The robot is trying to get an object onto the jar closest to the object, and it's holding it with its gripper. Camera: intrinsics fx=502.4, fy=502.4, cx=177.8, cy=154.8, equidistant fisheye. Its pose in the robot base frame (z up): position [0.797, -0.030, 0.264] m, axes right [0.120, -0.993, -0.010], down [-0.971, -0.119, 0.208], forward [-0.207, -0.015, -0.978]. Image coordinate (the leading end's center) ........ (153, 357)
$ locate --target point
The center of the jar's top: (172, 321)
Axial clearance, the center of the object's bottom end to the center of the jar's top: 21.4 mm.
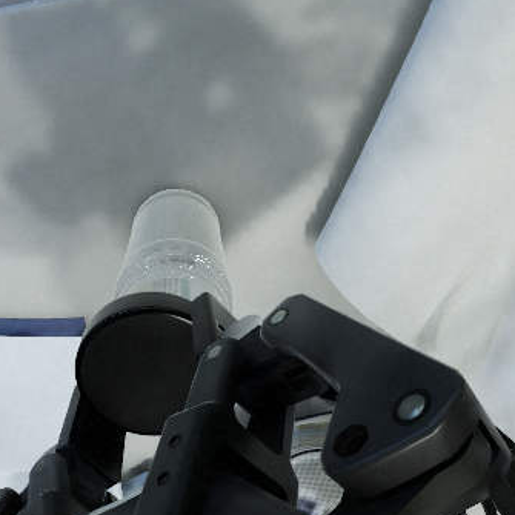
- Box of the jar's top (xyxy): [115, 270, 230, 367]
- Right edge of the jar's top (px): (229, 325)
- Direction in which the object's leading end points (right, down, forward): [-0.02, -0.11, 0.99]
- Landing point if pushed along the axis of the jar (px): (156, 325)
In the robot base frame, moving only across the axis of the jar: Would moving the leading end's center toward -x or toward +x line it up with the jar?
+x
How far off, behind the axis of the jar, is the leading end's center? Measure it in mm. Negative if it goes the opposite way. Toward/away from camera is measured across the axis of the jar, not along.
2.2
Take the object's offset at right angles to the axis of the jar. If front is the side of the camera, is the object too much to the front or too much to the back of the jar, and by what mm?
Too much to the back, 2.2 mm.
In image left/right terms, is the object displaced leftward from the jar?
Yes
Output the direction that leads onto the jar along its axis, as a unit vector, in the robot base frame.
[0.00, 0.00, -1.00]
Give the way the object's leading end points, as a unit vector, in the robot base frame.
[-0.10, 0.02, -0.99]
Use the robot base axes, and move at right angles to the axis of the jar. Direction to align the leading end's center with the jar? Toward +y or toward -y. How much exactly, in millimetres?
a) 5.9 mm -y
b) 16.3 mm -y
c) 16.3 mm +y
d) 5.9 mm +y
a
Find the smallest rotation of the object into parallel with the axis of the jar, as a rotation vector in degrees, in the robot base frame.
[-1, -6, 0]
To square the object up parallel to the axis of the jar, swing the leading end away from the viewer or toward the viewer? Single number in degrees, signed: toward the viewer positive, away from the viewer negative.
6
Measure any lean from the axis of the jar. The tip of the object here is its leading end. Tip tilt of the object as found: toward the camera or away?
As found, the tip is tilted 6° away from the camera.
